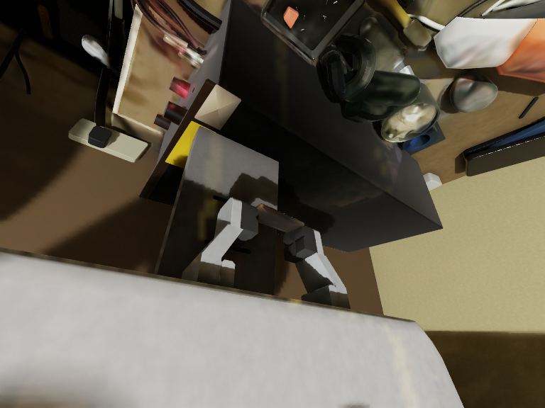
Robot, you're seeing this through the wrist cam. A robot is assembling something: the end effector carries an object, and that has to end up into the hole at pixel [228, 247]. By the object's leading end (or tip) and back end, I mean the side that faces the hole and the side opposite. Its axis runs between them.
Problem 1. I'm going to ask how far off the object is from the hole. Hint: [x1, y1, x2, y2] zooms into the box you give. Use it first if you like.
[170, 160, 300, 290]
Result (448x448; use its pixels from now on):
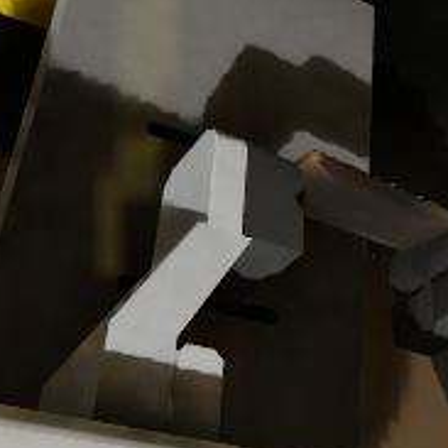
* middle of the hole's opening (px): (200, 300)
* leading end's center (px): (332, 222)
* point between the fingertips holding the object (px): (349, 202)
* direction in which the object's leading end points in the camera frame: [-0.60, 0.39, 0.69]

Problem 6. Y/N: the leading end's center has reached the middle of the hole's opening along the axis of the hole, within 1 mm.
no
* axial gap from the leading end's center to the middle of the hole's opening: 30.4 mm
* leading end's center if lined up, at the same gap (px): (277, 251)
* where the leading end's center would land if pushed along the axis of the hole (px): (252, 273)

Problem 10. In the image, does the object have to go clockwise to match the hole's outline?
No.

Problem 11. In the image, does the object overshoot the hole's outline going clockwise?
Yes.

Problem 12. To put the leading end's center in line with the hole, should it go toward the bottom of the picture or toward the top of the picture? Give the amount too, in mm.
7.3 mm down

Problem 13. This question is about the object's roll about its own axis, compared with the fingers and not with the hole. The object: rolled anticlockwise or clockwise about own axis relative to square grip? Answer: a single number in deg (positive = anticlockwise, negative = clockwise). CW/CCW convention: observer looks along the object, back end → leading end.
-1

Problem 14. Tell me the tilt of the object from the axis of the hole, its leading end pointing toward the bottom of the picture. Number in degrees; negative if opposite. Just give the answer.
1
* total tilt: 4 degrees
